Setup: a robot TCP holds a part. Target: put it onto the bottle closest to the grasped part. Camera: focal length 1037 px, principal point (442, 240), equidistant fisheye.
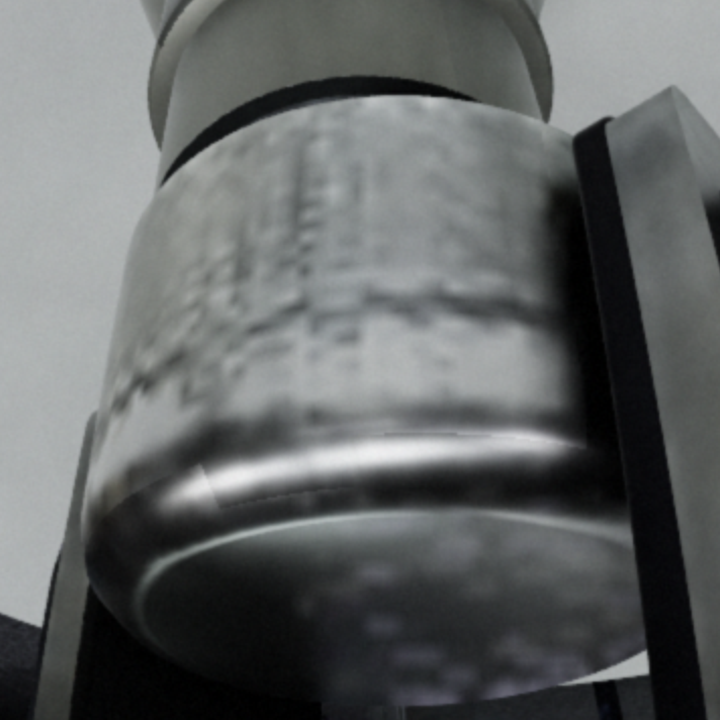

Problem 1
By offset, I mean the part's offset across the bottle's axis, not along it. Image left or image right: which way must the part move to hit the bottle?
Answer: Image left
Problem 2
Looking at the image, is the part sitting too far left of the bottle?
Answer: No
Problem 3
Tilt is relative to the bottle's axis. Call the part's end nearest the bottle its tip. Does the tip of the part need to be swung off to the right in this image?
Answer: No.
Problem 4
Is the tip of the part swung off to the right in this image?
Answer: Yes.
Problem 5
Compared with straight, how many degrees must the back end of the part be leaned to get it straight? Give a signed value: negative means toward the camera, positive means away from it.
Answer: -5°
